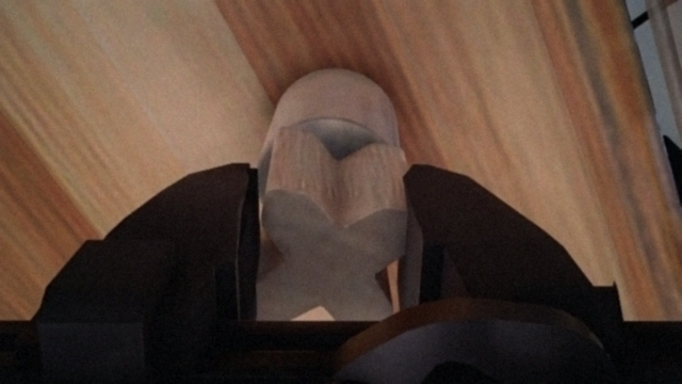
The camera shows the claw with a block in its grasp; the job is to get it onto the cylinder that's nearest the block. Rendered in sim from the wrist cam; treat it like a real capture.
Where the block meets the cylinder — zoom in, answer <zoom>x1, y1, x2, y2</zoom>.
<zoom>190, 50, 440, 300</zoom>
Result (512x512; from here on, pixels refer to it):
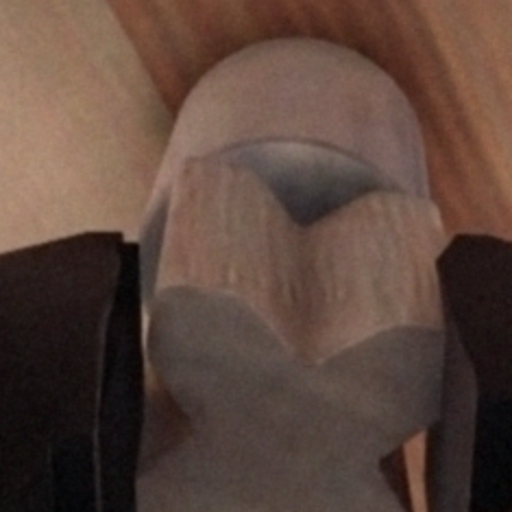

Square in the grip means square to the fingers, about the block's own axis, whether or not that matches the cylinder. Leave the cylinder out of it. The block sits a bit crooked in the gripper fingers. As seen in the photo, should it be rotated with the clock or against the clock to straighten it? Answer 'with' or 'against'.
against

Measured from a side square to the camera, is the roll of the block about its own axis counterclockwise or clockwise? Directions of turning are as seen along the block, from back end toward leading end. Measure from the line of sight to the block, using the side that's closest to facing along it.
clockwise

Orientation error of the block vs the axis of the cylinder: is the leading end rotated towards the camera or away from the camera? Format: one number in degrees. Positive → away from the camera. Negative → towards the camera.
+1

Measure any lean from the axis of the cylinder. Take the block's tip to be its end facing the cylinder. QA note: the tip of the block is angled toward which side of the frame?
Left

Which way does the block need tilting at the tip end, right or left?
Right

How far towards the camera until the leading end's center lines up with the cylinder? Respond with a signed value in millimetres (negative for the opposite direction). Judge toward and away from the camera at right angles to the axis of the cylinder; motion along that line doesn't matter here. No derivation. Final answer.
+0.1
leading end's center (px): [285, 298]
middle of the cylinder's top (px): [284, 279]
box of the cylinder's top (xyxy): [133, 136, 437, 406]
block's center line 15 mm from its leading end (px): [286, 384]
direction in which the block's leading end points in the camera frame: [-0.02, -0.47, 0.88]
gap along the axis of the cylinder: 3.5 mm
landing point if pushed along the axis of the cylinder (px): [287, 280]
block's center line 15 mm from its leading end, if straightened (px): [275, 385]
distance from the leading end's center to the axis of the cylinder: 0.3 mm
